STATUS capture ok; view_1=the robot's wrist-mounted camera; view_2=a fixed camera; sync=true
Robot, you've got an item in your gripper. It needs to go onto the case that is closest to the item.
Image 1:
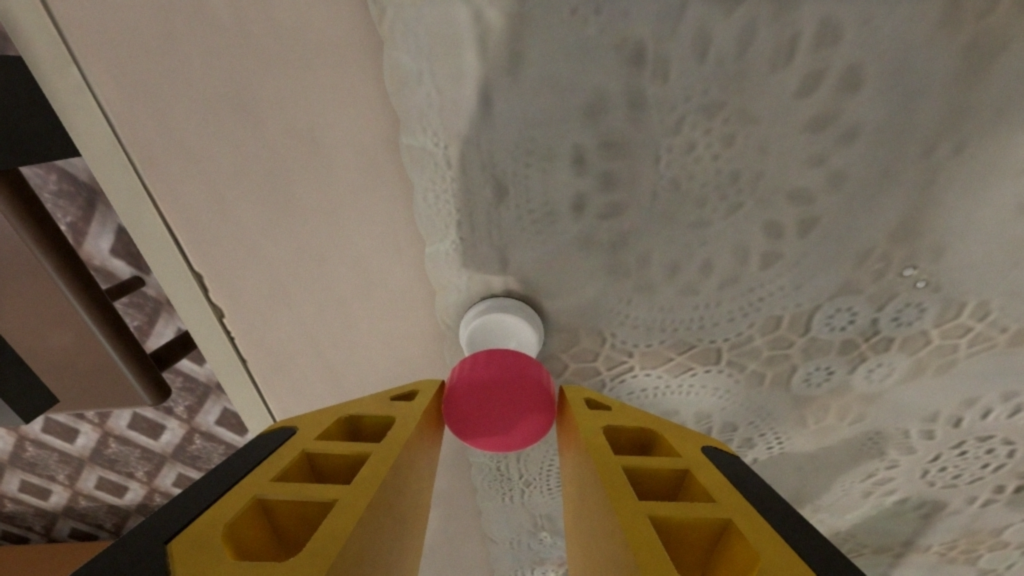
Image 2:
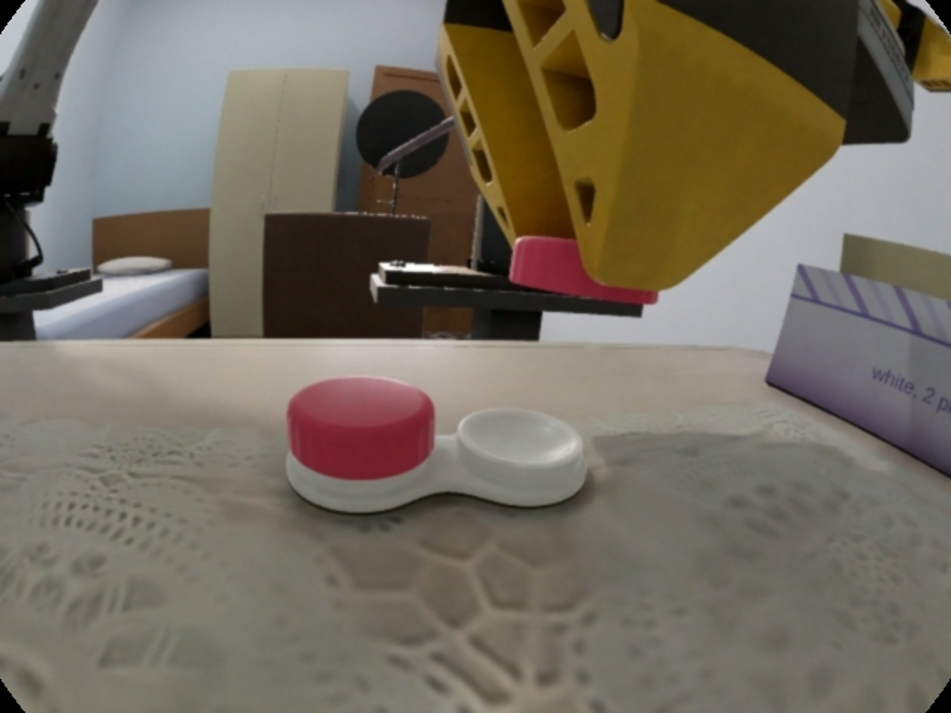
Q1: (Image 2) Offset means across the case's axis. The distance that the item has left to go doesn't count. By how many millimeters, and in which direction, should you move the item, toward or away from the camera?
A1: 2 mm toward the camera

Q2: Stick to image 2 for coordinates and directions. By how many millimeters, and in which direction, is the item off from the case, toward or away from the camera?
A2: 2 mm away from the camera

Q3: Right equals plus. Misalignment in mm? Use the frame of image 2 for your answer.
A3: 8 mm

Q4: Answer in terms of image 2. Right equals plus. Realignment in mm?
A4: -8 mm

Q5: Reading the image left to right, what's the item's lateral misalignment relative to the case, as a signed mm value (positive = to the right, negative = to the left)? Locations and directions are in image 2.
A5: +8 mm
